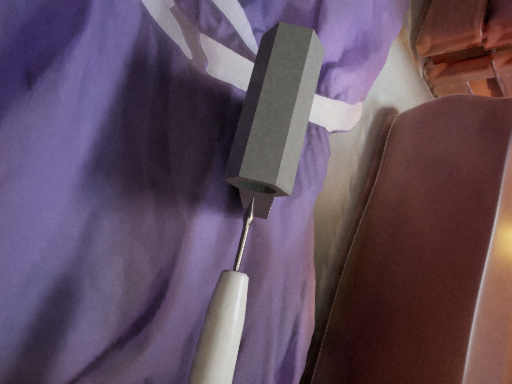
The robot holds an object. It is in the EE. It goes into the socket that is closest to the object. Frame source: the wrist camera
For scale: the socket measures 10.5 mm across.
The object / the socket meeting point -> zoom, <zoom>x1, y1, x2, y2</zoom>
<zoom>170, 150, 390, 370</zoom>
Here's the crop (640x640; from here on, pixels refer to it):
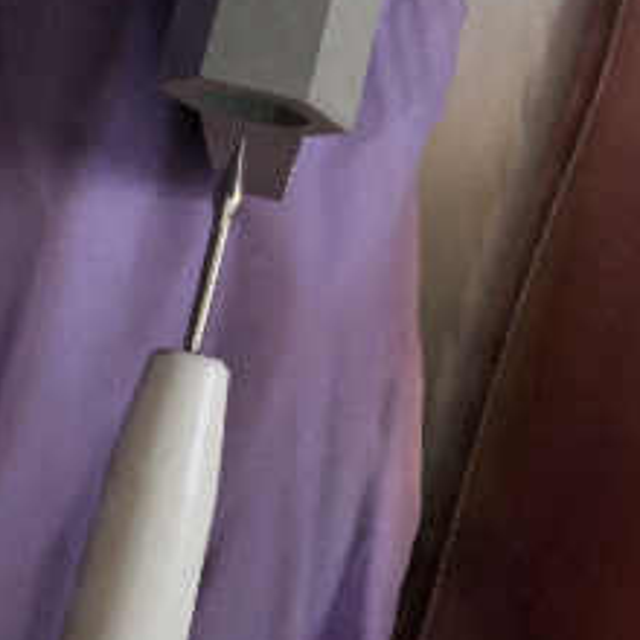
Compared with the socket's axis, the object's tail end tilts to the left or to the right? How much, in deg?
right, 1 degree
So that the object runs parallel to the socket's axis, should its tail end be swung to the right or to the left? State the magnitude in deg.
left, 1 degree
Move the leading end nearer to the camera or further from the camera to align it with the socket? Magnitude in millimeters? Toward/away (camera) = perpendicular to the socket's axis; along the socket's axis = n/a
further, 1.7 mm
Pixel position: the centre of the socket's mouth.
(252, 109)
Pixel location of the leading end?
(242, 136)
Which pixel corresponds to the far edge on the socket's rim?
(249, 120)
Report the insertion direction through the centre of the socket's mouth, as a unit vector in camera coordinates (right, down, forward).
[0.24, -0.95, 0.20]
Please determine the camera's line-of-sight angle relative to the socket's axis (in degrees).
78 degrees
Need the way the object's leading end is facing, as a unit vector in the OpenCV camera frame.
[0.22, -0.95, 0.22]
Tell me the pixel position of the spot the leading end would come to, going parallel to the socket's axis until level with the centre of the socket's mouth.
(250, 104)
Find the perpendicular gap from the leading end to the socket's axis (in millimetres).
1.7 mm
